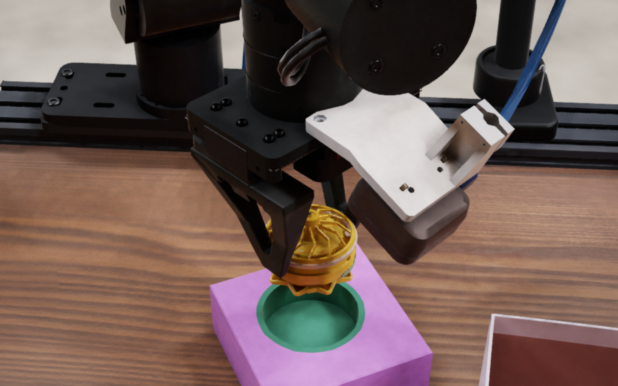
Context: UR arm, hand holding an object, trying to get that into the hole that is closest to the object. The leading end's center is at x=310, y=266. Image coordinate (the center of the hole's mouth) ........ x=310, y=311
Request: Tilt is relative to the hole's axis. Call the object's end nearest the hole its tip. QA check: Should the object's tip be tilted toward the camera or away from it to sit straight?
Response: The tip should be tilted 3° away from the camera.

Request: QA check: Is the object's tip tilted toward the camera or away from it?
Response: The tip is tilted 3° toward the camera.

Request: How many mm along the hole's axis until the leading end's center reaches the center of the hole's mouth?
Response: 36.1 mm

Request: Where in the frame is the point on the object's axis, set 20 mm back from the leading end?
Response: x=309, y=238

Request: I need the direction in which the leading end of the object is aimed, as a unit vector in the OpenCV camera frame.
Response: [0.00, 0.80, 0.60]

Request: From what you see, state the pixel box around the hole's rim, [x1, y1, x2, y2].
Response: [262, 277, 358, 347]

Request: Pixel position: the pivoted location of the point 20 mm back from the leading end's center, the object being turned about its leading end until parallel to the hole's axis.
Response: x=310, y=239

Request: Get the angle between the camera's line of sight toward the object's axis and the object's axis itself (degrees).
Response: 49

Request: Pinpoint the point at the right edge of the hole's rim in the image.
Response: x=359, y=311

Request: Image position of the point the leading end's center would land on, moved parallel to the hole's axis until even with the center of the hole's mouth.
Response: x=309, y=311
